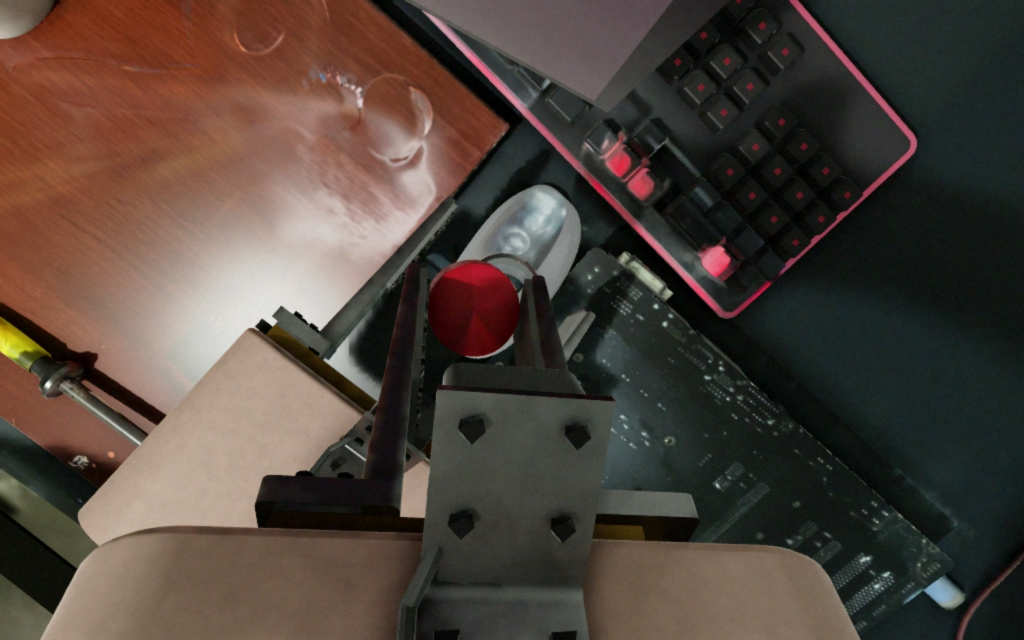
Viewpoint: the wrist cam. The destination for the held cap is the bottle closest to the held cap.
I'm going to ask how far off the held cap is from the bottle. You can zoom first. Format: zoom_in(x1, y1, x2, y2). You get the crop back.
zoom_in(350, 200, 540, 390)
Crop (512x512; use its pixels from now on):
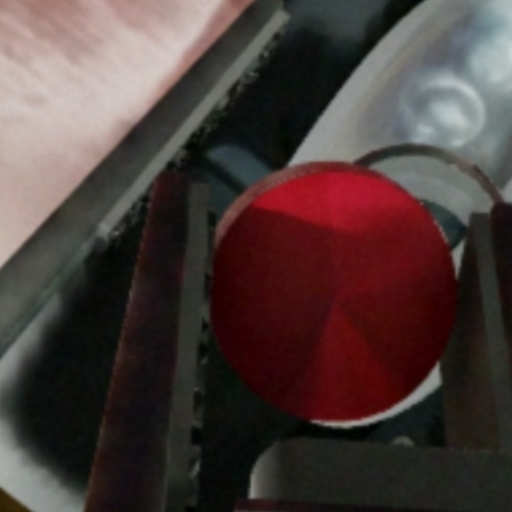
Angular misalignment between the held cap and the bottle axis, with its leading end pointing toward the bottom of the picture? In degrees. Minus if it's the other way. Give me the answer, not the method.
4
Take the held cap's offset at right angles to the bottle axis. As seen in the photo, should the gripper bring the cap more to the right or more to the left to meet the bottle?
It should bring it more to the right.
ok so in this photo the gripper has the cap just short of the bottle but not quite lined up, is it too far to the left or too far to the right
too far to the left
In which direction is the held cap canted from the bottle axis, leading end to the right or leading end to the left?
Left
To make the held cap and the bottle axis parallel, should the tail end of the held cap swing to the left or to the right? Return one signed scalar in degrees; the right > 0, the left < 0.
-8
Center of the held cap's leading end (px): [326, 280]
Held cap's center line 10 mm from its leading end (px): [331, 290]
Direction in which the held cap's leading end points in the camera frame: [-0.12, -0.14, 0.98]
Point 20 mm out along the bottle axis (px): [400, 300]
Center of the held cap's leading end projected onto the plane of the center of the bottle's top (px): [329, 273]
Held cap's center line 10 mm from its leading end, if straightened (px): [318, 296]
